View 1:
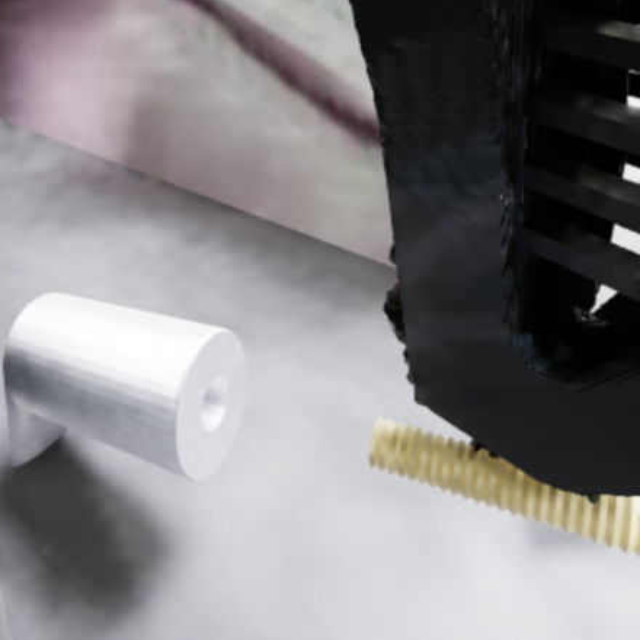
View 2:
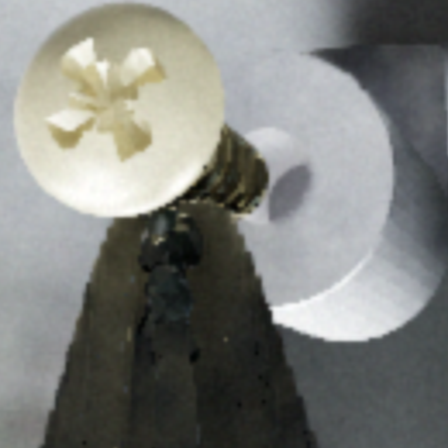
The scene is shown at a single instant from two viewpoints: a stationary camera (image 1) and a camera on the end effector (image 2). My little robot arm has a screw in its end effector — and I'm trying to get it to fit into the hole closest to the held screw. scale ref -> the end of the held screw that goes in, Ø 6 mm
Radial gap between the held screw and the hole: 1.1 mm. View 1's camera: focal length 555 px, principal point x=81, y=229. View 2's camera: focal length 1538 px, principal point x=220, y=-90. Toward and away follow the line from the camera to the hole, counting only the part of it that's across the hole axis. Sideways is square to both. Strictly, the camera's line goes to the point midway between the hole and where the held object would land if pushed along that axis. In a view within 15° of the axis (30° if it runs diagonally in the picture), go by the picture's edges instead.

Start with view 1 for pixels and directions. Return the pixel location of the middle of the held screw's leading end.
x=376, y=442
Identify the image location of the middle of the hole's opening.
x=215, y=404
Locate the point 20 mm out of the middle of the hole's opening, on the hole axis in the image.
x=360, y=449
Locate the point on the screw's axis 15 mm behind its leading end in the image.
x=542, y=493
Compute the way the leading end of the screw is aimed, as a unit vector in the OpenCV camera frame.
[-0.74, -0.08, 0.67]
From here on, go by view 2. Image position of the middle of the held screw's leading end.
x=227, y=179
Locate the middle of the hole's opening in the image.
x=266, y=175
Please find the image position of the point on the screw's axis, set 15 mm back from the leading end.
x=168, y=140
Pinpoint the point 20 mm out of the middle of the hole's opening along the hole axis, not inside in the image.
x=199, y=129
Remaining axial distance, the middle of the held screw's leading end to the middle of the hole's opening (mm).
22.4 mm
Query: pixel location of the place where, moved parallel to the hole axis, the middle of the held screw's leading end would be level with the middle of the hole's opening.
x=298, y=224
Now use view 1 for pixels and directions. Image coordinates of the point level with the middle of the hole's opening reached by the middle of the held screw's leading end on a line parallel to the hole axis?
x=203, y=390
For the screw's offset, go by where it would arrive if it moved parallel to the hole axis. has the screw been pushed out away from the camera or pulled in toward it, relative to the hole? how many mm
pulled in toward the camera, 4.8 mm
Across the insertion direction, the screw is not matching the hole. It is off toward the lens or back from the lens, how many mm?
Toward the lens, 4.8 mm.
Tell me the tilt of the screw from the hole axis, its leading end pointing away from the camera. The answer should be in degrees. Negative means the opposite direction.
1
